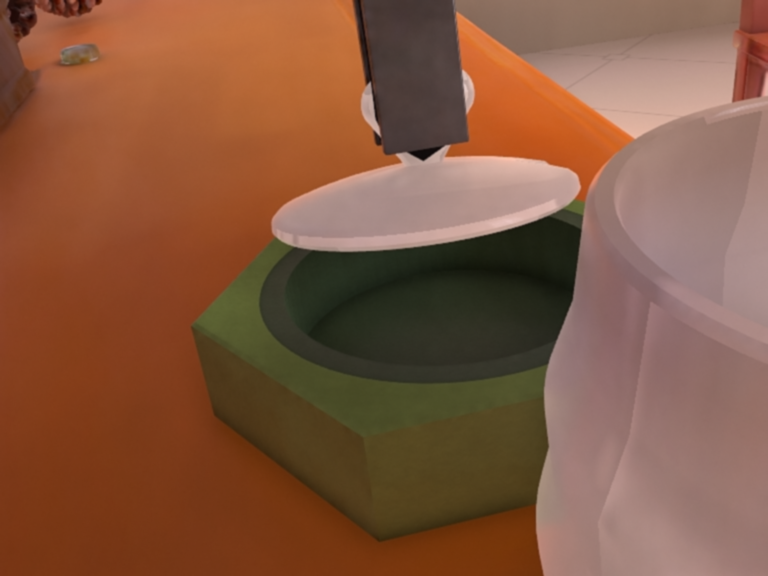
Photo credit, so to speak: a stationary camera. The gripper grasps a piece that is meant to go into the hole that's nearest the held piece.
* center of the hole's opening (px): (446, 272)
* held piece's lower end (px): (424, 208)
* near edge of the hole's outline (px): (456, 364)
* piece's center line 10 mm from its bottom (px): (418, 168)
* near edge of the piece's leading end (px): (424, 247)
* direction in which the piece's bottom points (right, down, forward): [0.15, 0.94, 0.29]
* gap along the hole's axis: 9.2 mm
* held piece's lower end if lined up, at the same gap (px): (443, 236)
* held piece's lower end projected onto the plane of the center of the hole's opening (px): (427, 241)
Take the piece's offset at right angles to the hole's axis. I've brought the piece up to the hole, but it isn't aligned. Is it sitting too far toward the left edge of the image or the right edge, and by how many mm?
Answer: The left edge, 3.9 mm
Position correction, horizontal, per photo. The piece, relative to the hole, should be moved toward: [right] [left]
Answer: Right
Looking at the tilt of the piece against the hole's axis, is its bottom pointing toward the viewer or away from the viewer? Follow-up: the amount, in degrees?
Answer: toward, 11°
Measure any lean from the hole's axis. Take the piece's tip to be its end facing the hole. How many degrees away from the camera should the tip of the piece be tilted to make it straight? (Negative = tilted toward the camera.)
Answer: 11°
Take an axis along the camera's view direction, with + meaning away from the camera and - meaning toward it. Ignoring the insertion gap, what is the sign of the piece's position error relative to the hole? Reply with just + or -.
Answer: +
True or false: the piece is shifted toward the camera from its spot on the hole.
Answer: False
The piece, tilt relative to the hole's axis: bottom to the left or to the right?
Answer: right
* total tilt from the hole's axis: 12°
